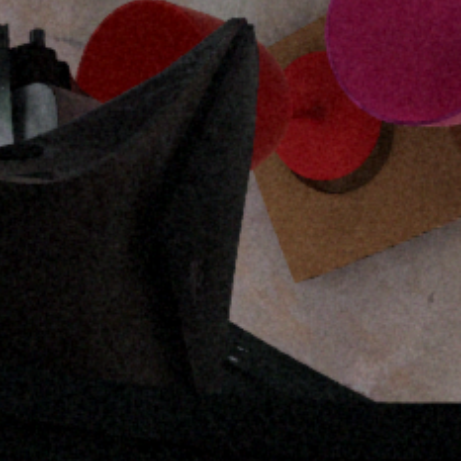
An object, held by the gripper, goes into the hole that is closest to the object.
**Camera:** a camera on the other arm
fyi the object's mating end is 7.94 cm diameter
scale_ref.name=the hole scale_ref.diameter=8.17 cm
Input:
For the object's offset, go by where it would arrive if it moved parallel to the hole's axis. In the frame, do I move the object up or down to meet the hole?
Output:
down

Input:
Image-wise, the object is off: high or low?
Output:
High
